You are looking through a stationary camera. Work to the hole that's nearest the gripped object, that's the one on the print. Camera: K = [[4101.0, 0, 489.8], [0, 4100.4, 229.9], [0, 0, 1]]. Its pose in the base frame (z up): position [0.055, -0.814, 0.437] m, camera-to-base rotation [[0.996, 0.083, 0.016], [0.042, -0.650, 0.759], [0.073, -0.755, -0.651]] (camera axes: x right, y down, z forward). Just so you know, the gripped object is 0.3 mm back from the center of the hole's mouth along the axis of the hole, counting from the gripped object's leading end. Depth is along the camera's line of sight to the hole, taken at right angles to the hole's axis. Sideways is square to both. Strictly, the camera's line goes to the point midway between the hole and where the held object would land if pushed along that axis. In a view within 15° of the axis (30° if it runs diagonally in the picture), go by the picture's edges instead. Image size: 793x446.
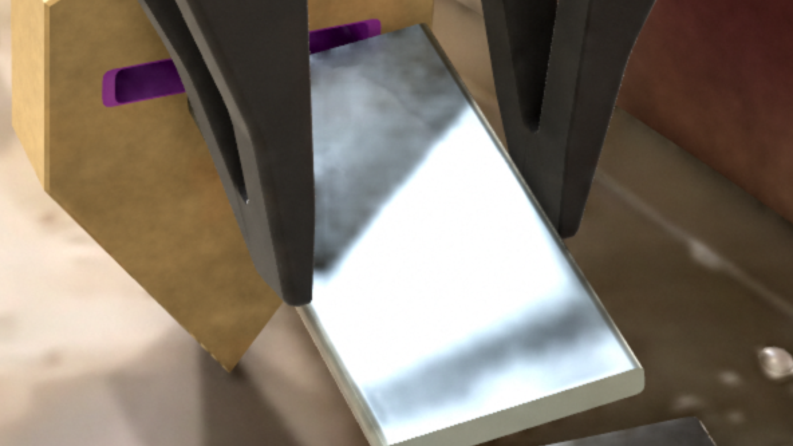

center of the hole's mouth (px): x=243, y=62
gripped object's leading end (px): x=309, y=68
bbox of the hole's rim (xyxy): [114, 21, 369, 104]
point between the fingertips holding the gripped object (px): x=419, y=255
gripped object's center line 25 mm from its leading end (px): x=369, y=170
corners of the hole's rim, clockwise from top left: x=115, y=70, x=369, y=21, x=367, y=54, x=114, y=104
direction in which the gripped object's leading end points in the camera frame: [-0.37, -0.62, 0.69]
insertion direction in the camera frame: [-0.38, -0.63, 0.68]
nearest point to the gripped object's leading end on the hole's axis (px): x=243, y=63
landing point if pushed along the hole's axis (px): x=308, y=67
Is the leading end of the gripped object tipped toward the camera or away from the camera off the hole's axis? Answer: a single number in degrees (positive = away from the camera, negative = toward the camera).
0.9
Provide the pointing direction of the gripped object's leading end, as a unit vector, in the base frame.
[-0.41, 0.91, -0.01]
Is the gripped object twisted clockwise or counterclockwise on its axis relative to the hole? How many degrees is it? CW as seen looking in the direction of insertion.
6.4° counterclockwise
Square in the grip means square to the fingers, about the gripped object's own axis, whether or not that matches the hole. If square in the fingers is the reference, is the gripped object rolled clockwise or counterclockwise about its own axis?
counterclockwise
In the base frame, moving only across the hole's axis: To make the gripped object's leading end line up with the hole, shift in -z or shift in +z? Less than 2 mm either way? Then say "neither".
+z
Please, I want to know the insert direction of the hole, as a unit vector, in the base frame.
[-0.42, 0.91, 0.00]
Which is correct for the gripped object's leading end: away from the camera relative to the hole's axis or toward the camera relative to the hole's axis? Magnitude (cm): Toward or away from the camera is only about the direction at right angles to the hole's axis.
0.7 cm away
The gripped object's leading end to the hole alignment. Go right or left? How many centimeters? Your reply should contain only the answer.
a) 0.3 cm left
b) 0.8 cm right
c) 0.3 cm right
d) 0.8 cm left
d
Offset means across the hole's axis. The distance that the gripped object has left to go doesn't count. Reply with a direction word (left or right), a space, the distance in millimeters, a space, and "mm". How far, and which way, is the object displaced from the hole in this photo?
right 8 mm
